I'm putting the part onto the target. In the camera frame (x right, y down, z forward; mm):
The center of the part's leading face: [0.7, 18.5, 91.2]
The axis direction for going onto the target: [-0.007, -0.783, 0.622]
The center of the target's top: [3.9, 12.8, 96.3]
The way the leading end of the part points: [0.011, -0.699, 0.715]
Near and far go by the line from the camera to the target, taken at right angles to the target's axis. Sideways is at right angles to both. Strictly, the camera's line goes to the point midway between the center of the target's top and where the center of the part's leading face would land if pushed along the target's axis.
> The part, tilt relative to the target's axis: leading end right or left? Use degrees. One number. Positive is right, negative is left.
1
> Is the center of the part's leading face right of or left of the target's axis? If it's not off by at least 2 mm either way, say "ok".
Left
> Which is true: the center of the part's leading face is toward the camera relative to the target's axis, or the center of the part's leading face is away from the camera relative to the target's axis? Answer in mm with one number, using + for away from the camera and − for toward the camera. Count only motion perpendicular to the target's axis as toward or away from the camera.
-0.5
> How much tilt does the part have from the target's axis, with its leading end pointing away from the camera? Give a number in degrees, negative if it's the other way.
7
